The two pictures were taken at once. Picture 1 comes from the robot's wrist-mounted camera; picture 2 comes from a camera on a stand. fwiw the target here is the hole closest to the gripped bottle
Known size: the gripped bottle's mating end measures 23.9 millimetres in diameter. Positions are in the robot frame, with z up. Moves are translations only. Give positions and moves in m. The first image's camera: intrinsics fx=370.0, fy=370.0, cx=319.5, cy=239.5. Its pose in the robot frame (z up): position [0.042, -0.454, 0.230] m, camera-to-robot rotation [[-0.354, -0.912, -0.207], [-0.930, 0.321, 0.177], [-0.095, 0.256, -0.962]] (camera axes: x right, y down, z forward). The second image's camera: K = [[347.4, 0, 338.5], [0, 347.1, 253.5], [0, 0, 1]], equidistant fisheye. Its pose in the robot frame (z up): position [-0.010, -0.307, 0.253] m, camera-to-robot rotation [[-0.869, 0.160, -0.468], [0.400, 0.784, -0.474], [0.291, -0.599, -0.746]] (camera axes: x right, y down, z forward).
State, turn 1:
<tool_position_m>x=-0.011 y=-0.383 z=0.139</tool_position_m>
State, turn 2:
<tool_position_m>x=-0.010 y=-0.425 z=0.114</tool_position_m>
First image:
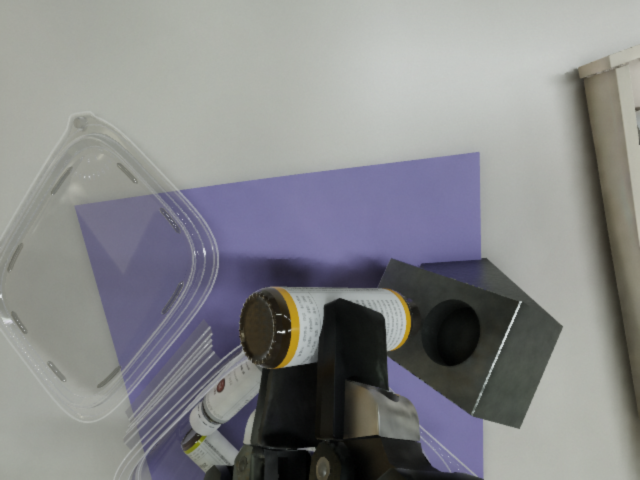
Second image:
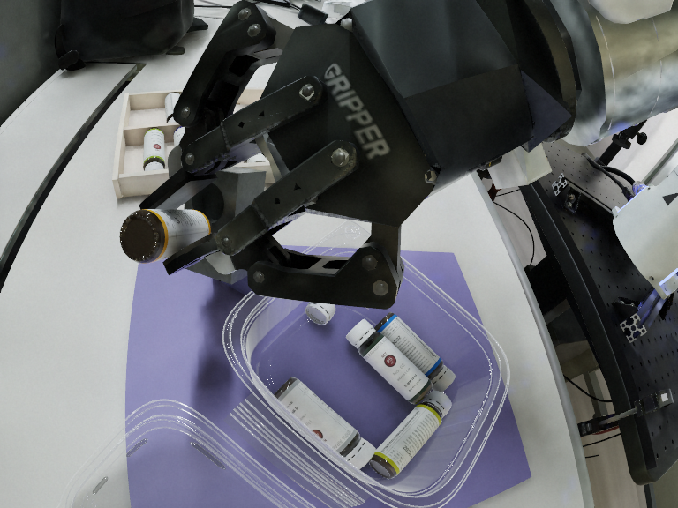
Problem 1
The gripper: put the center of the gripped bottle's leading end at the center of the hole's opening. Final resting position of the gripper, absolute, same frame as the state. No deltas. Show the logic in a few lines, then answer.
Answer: Now at x=-0.010 y=-0.425 z=0.114
Move by x=-0.008 y=-0.016 z=0.006
x: -0.010 - 0.008 = -0.018
y: -0.425 - 0.016 = -0.441
z: 0.114 + 0.006 = 0.120
Final answer: x=-0.018 y=-0.441 z=0.120
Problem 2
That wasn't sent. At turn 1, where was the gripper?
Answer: x=-0.011 y=-0.383 z=0.139
